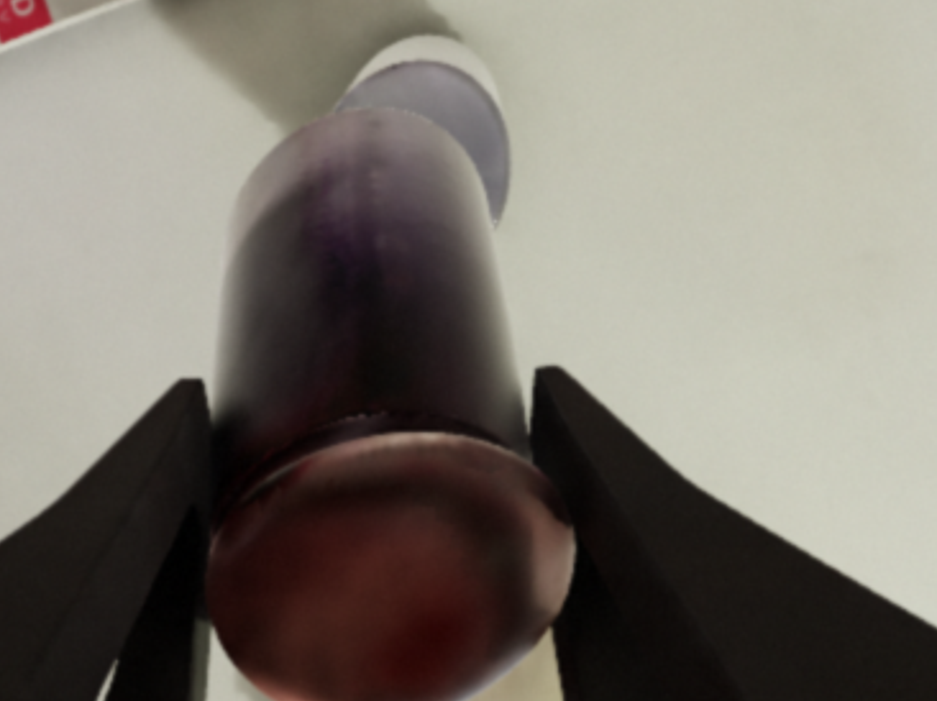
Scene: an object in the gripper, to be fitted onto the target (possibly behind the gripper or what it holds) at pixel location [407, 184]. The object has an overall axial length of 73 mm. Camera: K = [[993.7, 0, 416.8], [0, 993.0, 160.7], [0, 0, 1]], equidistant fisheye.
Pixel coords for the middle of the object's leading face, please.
(354, 252)

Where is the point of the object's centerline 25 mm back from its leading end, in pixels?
(359, 356)

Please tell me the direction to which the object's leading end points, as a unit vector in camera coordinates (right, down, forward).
[-0.08, -0.47, 0.88]

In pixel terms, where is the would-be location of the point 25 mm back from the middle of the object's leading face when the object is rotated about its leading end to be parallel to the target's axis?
(333, 314)

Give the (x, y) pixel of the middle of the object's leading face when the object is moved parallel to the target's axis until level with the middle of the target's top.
(377, 181)

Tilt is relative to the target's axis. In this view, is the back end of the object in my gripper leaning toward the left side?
No

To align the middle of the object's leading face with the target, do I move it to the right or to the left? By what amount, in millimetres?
5.9 mm right

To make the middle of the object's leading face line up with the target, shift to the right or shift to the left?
right

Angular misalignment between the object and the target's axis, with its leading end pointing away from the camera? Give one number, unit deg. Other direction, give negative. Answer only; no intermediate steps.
-12.5

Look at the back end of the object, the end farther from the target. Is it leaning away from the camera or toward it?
Away

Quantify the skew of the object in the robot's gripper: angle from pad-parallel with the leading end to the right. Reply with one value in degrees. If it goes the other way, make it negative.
-1.6
